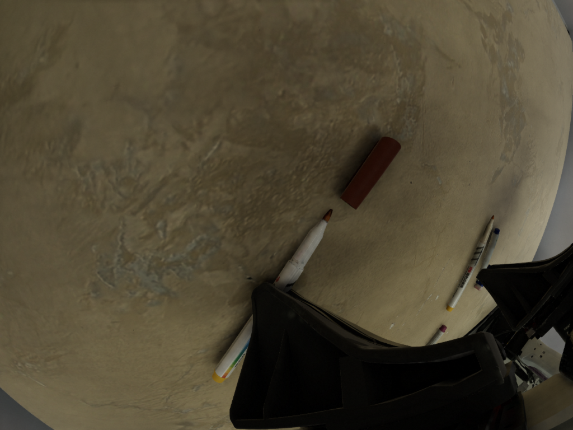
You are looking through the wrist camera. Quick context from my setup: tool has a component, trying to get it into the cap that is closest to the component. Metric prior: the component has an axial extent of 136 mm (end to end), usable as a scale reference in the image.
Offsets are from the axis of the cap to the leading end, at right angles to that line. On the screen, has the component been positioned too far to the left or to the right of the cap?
It has been positioned too far to the left.

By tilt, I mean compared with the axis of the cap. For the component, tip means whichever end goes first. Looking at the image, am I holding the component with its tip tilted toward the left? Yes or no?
Yes

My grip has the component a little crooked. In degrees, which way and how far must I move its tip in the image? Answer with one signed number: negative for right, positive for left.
-4.9°

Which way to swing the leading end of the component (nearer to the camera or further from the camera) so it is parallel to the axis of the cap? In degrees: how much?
Unclear from this view: somewhere between 20.0° nearer and 8.0° further. A closer look or another angle would help.
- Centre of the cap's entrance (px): [347, 203]
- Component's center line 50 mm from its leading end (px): [283, 284]
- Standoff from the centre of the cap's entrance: 7 mm
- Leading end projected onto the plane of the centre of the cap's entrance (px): [340, 198]
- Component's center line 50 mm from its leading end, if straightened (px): [278, 278]
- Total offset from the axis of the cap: 7 mm
